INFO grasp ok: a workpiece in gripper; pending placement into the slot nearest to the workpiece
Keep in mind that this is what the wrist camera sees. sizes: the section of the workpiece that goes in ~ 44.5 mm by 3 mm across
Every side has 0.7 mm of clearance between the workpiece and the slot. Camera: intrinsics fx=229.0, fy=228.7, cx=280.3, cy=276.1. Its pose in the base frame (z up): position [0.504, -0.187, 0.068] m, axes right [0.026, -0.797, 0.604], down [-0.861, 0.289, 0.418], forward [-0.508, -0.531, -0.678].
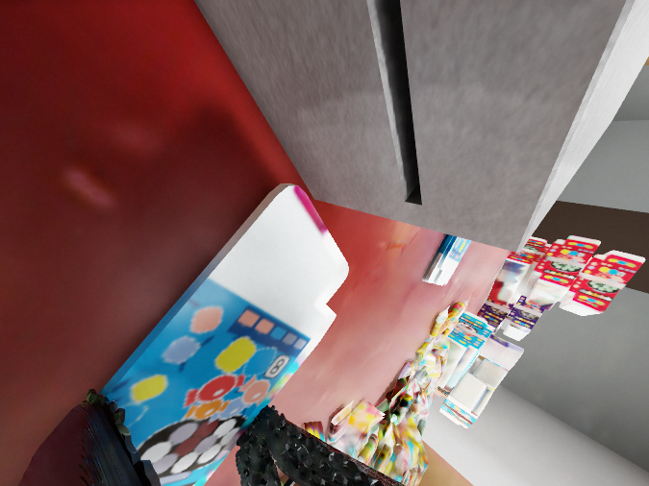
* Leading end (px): [327, 232]
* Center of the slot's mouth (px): [400, 115]
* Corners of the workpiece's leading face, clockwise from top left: [290, 178], [298, 180], [351, 267], [344, 264]
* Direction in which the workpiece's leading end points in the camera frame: [0.64, -0.77, 0.03]
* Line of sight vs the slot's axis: 46.1°
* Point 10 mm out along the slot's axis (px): [366, 159]
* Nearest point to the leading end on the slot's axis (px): [347, 185]
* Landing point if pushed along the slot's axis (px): [359, 189]
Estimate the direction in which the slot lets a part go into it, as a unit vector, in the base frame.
[0.68, -0.74, 0.00]
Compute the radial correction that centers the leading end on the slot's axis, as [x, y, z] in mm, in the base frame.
[16.0, 14.7, 15.6]
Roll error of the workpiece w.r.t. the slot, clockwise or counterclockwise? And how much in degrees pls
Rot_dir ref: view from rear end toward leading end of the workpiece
0.2° clockwise
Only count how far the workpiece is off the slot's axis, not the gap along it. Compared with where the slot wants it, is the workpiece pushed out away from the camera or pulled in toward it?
Pushed out
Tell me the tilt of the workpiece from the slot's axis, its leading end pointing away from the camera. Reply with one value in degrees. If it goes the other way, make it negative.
-1.2
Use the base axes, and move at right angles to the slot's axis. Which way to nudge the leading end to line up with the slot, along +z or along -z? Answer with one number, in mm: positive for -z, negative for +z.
-15.6
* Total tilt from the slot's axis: 2.6°
